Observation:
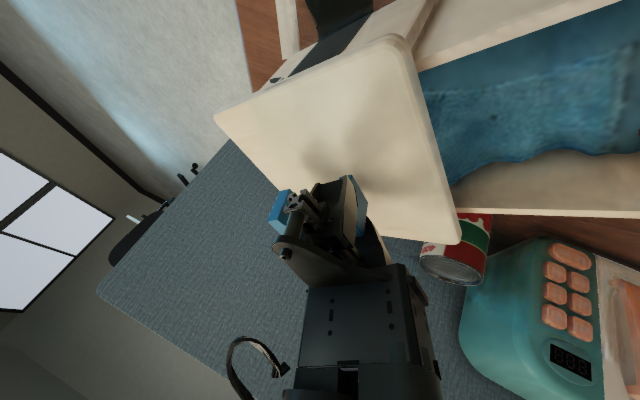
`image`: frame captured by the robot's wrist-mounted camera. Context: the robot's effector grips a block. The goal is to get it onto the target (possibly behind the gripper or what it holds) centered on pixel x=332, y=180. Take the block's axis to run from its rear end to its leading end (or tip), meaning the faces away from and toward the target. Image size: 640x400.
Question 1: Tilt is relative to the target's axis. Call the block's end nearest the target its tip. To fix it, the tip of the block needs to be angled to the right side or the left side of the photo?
It needs to be angled to the right side.

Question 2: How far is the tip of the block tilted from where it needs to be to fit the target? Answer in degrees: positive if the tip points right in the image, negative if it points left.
-10°

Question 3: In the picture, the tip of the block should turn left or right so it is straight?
right

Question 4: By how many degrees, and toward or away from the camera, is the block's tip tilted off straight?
12 degrees, away from the camera.

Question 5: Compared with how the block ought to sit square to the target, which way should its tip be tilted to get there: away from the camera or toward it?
Toward it
